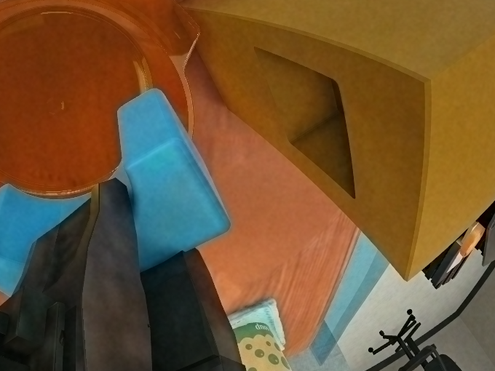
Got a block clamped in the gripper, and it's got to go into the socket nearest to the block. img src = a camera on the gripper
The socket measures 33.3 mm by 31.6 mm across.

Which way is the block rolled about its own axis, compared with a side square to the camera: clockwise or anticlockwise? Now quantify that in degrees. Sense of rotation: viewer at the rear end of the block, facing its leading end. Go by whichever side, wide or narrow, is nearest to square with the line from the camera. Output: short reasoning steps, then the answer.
Across its leading end, its midline runs from (167, 105) to (218, 193)
Square to the camera, that would run from (166, 100) to (224, 207)
So it's rolled about 35° clockwise
So: 35° clockwise
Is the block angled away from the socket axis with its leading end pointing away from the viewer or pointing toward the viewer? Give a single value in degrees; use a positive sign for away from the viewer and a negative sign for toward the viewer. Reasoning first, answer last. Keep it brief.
Leading end at (196, 153)
50 mm back along its center line: (43, 238)
If it were straight, that would be at (42, 255)
The difference has a component of 8.5 px away from the viewer
At about 1.57 px/mm, that's 8.5 / 1.57 = 5.4 mm
Its rear end leans asin(5.4 / 50) = 6° that way, so its leading end points toward the viewer
So: -6
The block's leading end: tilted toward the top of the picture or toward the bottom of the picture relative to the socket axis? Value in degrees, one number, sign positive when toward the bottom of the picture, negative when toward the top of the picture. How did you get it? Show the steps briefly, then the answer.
Leading end at (196, 153)
50 mm back along its center line: (43, 238)
If it were straight, that would be at (42, 255)
The difference has a component of 15.0 px toward the top of the picture
At about 3.45 px/mm, that's 15.0 / 3.45 = 4.3 mm
Its rear end leans asin(4.3 / 50) = 5° that way, so its leading end points toward the bottom of the picture
So: +5
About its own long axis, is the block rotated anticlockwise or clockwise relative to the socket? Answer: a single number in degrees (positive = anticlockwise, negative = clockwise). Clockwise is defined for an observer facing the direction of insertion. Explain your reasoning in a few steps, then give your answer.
Across its leading end, its midline runs from (167, 105) to (218, 193)
Matched to the socket, that would run from (167, 105) to (218, 193)
So it's rolled about 0°
So: 0
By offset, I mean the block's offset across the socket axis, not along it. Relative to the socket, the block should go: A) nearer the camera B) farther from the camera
A
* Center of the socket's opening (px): (307, 119)
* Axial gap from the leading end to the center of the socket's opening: 27.6 mm
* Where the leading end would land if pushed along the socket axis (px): (284, 99)
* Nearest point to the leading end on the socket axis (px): (214, 177)
